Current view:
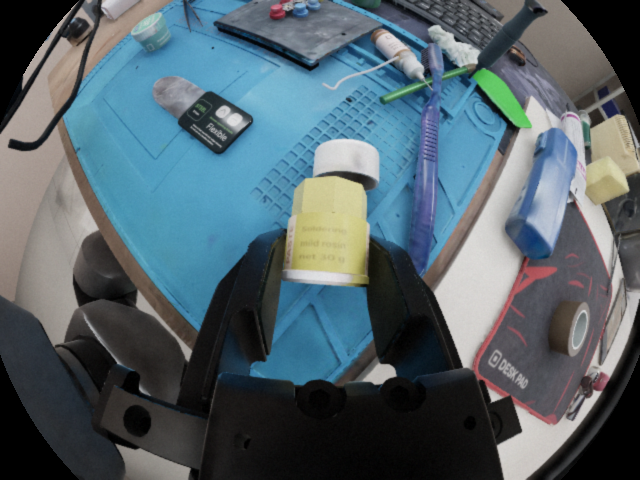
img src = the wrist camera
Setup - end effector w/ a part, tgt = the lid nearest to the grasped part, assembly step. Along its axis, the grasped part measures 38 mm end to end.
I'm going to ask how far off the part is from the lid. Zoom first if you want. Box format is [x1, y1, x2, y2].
[150, 60, 420, 330]
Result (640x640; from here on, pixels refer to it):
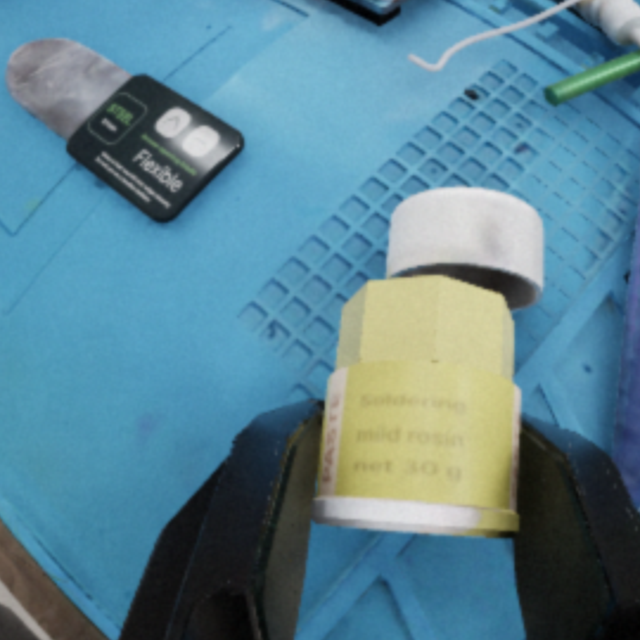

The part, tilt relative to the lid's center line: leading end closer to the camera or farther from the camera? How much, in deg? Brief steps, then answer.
If it were straight, the part would be seen about 74° from end-on
It's seen about 67° from end-on
Its tail end leans 74 - 67 = 7° closer to the camera, so its leading end points farther from the camera
So: farther, 7°

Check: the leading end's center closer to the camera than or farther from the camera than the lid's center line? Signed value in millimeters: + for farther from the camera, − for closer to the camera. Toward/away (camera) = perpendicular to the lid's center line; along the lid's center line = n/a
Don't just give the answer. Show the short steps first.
Leading end at x=429, y=313, lid at x=463, y=292
Gap along the axis ≈ 11.6 mm
Pushed straight in, it lands at x=433, y=253
Its miss has a component of 36.8 px closer to the camera
Scale that way ≈ 1.73 px/mm
Offset = 36.8 / 1.73 = 21.3 mm
So: -21.3

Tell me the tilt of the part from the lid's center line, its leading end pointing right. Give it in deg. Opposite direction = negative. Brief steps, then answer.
Leading end at x=429, y=313
30 mm back along its center line: x=417, y=483
If it were straight, that would be at x=417, y=483
The difference has a component of 0.7 px right
At about 5.96 px/mm, that's 0.7 / 5.96 = 0.1 mm
Its tail end leans asin(0.1 / 30) = 0° that way
So: 0

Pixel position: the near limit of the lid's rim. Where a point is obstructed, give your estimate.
x=467, y=265

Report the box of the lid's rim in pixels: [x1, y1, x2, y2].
[391, 265, 536, 313]

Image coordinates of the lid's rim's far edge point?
x=461, y=312

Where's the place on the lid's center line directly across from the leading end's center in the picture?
x=461, y=343

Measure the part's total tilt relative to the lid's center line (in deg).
7°
